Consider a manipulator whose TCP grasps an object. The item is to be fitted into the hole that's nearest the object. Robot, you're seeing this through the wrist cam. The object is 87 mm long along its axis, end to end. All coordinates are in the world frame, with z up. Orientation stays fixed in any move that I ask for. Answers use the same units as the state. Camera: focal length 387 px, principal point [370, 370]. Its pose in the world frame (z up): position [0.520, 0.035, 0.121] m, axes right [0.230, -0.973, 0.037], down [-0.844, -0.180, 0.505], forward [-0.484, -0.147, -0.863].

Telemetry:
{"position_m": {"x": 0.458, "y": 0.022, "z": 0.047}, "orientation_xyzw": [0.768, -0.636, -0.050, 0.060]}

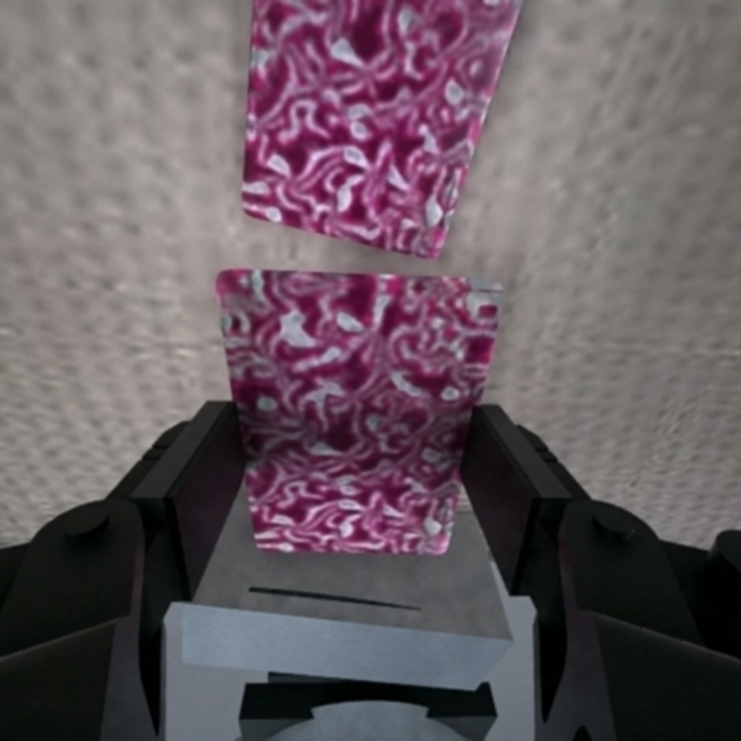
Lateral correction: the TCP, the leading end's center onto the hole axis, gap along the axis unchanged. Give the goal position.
{"x": 0.458, "y": 0.022, "z": 0.047}
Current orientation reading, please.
[0.768, -0.636, -0.050, 0.060]
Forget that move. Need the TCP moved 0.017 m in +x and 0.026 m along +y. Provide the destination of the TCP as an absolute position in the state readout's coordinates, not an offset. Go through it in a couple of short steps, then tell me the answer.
Now at {"x": 0.458, "y": 0.022, "z": 0.047}
Move by {"x": 0.017, "y": 0.026, "z": 0.000}
x: 0.458 + 0.017 = 0.475
y: 0.022 + 0.026 = 0.048
z: 0.047 + 0.000 = 0.047
Final answer: {"x": 0.475, "y": 0.048, "z": 0.047}
